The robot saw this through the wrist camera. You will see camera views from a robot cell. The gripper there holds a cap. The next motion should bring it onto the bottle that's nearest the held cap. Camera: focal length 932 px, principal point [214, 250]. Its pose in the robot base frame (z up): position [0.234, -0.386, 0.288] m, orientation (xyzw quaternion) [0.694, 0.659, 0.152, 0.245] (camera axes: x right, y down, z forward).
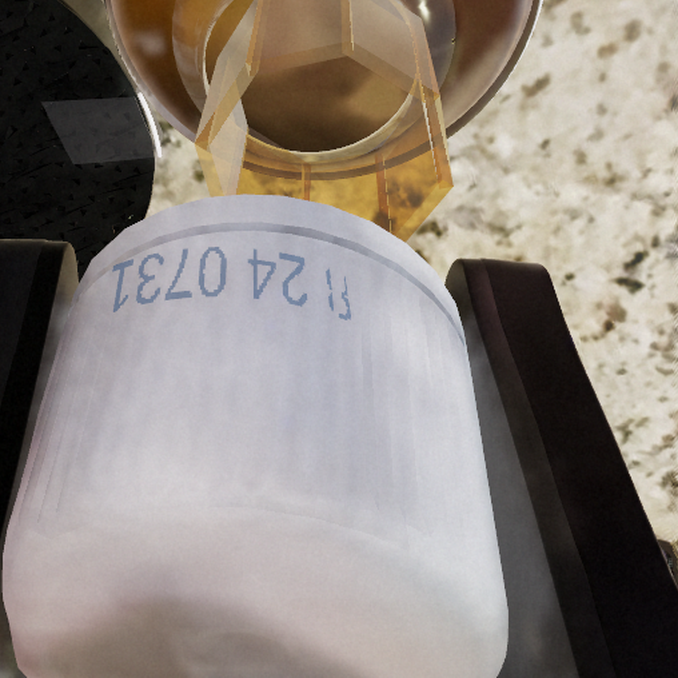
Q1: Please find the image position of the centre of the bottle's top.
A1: [323, 165]

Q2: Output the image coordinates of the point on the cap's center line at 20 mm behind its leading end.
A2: [243, 589]

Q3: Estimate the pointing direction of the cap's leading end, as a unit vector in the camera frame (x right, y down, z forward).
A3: [0.10, -0.63, 0.77]

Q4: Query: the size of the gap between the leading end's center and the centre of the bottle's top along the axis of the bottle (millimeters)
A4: 26.4 mm

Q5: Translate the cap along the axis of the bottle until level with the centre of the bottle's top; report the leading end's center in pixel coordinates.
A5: [280, 188]

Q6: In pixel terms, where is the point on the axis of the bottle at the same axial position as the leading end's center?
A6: [318, 328]

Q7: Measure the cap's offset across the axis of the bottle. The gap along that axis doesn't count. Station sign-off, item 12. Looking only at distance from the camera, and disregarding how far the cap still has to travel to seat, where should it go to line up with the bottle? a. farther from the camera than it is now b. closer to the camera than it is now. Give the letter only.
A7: b

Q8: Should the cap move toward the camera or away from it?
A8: toward

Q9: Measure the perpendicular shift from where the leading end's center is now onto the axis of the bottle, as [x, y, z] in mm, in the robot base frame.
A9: [-2.5, 4.4, 0.0]

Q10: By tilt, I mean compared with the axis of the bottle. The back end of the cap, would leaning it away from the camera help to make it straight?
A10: No

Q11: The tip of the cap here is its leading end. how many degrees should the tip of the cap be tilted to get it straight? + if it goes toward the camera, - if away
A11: -7°

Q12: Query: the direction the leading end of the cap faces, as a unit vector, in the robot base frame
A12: [-0.12, 0.00, -0.99]

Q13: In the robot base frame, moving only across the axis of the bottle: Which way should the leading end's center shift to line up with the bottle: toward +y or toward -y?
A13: +y

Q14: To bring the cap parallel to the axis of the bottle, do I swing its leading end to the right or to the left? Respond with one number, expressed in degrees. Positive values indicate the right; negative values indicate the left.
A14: +1

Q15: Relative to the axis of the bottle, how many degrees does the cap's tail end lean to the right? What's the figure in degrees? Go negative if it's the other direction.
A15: +1
